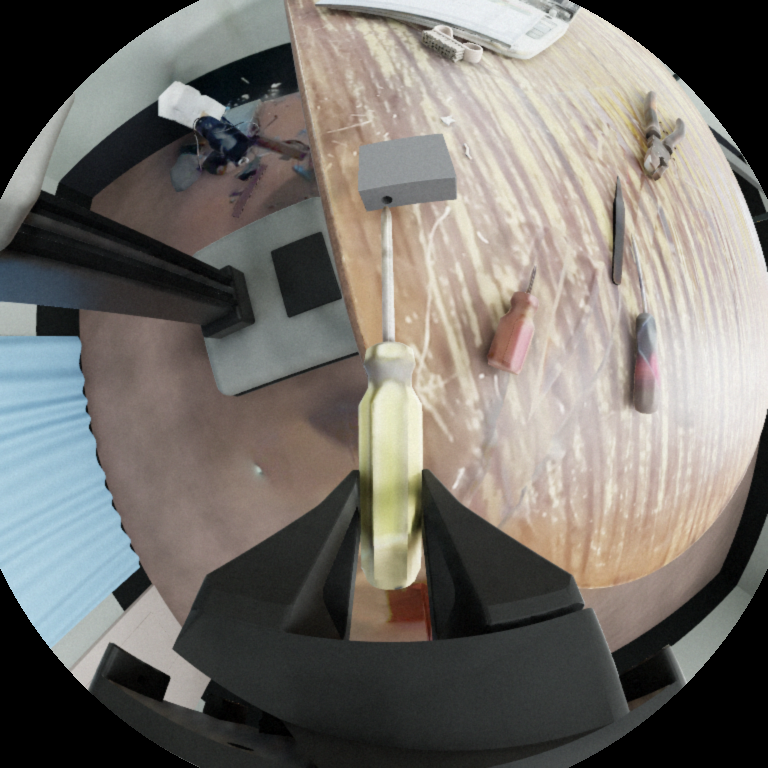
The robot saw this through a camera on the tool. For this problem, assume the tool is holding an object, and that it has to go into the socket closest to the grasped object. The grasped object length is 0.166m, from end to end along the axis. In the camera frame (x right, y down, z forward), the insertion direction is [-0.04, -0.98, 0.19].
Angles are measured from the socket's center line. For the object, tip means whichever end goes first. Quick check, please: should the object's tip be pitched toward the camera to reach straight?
No
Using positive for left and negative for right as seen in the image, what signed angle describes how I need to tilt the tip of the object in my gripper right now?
2°
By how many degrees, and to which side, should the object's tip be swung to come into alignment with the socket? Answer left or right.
2 degrees, left
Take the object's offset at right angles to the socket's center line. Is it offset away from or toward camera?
Toward
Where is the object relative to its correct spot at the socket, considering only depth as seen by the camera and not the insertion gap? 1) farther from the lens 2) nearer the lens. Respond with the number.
2
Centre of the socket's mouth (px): [386, 200]
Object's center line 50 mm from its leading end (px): [387, 299]
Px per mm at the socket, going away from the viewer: 1.4
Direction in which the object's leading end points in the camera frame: [-0.01, -0.99, 0.12]
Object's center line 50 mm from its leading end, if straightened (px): [390, 295]
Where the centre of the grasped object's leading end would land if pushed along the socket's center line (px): [385, 197]
